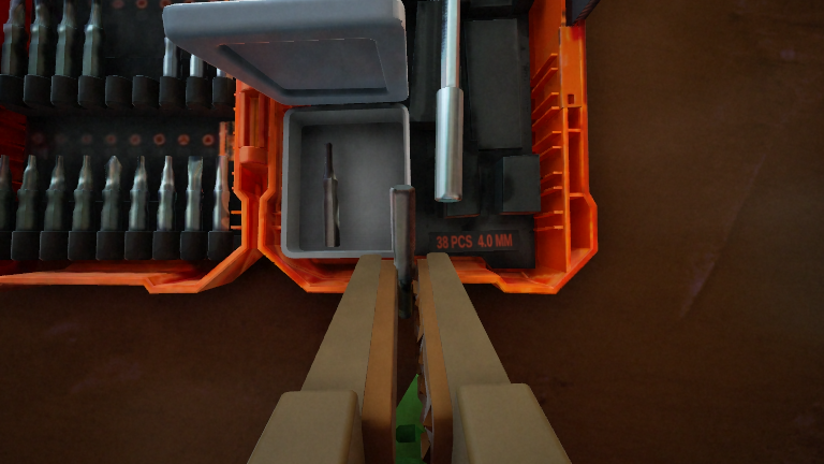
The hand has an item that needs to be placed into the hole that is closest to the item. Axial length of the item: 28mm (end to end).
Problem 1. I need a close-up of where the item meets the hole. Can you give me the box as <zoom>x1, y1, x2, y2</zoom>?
<zoom>180, 44, 600, 464</zoom>
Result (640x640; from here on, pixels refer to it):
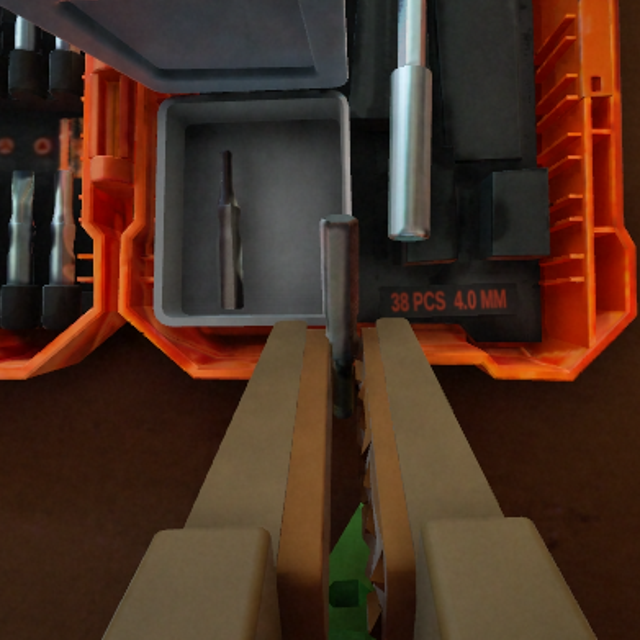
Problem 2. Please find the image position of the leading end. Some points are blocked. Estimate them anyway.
(343, 413)
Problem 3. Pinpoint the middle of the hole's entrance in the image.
(346, 593)
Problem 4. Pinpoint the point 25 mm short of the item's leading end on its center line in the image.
(339, 242)
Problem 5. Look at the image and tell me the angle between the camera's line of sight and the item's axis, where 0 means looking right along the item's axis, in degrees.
51°
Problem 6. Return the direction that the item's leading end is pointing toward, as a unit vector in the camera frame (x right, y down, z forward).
[0.01, 0.92, 0.40]
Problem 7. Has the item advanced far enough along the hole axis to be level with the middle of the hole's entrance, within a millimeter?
No
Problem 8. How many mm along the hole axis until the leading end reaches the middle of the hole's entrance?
19 mm
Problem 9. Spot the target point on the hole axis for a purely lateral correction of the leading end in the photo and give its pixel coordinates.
(340, 430)
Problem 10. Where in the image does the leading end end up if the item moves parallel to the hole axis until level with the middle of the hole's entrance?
(348, 554)
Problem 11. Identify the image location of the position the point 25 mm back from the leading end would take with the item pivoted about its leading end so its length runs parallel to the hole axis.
(336, 235)
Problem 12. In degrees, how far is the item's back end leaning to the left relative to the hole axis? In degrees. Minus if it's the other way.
-1
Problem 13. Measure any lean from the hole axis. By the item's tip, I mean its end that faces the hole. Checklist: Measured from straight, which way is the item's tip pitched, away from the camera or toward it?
The tip is pitched 26° away from the camera.
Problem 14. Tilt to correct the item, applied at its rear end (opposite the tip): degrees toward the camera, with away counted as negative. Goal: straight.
-26°
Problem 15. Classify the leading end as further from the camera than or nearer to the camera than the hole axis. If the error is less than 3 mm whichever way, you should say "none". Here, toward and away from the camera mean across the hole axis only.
Further
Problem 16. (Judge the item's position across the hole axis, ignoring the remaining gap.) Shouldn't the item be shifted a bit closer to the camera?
Yes
